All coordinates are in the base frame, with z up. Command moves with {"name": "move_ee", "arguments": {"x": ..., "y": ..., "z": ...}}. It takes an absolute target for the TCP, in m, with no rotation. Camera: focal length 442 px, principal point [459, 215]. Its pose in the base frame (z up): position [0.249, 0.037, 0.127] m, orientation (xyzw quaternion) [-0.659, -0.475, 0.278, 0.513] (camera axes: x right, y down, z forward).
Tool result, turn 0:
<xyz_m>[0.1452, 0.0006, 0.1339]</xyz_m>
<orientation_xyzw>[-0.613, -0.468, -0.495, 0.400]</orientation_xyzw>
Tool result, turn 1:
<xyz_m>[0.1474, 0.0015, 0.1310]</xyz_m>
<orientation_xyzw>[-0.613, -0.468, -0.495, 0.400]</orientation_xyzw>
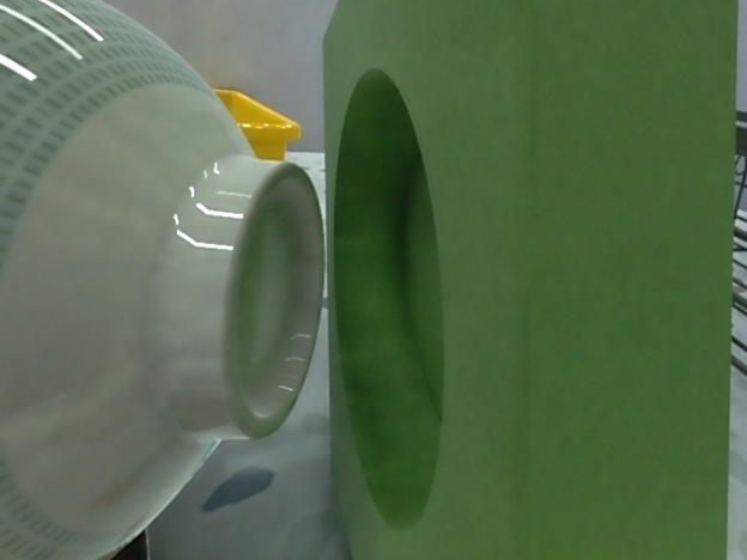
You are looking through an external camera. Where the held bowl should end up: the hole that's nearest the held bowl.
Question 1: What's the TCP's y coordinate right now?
0.0015 m
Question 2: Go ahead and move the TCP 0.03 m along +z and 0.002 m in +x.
{"name": "move_ee", "arguments": {"x": 0.1494, "y": 0.0015, "z": 0.1610}}
